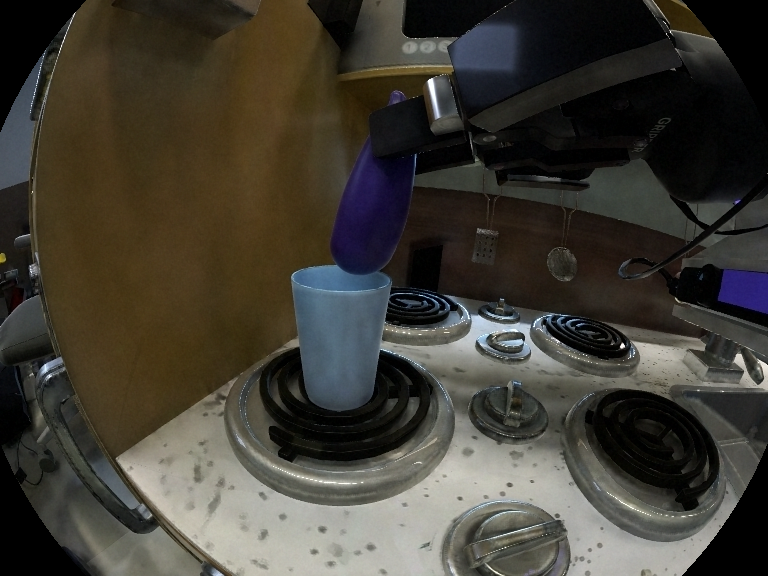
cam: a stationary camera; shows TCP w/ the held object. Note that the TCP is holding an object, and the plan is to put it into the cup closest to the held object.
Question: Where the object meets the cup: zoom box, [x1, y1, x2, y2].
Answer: [190, 120, 430, 360]
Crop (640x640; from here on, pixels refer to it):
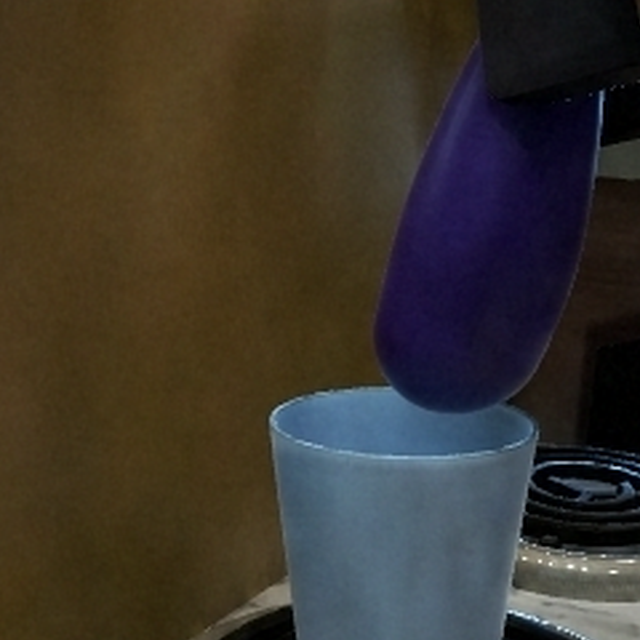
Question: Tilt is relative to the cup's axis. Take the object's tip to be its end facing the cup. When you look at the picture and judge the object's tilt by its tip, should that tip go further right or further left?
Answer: The tip should go further right.
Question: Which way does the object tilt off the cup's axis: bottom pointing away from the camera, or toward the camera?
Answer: away
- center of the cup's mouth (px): (404, 417)
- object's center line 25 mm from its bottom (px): (473, 272)
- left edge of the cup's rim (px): (276, 412)
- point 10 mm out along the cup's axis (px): (407, 362)
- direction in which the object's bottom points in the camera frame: [-0.28, 0.91, 0.31]
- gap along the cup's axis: 2 mm
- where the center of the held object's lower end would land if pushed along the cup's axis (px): (435, 421)
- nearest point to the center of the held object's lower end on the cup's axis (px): (405, 406)
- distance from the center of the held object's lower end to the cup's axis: 6 mm
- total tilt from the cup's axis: 12°
